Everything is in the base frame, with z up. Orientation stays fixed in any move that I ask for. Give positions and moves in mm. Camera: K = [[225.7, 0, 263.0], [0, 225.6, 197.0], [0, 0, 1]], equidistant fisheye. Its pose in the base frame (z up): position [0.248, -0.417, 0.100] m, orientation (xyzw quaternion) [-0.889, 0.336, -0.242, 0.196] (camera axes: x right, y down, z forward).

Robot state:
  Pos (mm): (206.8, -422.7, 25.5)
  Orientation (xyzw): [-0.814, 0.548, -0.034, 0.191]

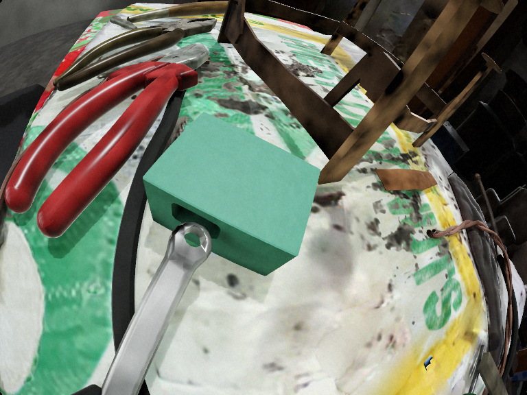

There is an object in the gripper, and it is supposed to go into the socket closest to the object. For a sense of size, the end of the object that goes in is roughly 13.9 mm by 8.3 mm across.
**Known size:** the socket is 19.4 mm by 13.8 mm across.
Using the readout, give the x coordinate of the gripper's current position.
206.8 mm
